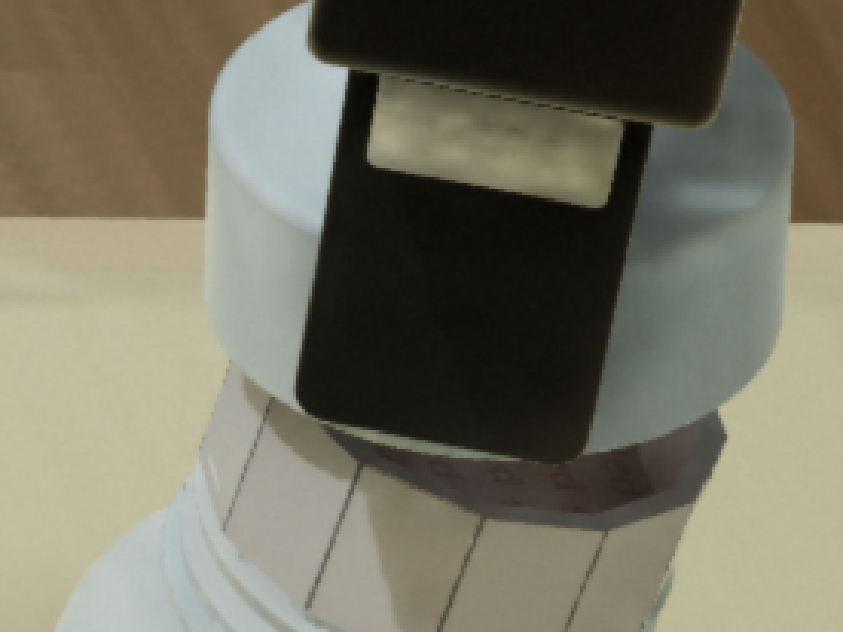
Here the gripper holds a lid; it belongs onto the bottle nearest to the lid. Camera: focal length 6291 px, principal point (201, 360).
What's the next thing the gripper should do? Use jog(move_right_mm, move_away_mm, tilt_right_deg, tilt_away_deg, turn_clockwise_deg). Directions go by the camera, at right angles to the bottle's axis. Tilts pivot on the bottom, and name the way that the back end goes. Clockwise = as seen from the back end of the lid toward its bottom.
jog(1.9, 0.8, 15, 2, 0)
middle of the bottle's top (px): (490, 370)
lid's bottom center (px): (492, 298)
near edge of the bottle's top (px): (439, 503)
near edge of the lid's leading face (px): (432, 456)
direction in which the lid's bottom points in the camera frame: [-0.01, 0.83, 0.55]
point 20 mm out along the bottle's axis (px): (571, 164)
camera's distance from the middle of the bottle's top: 48.5 cm
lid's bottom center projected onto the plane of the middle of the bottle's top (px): (466, 367)
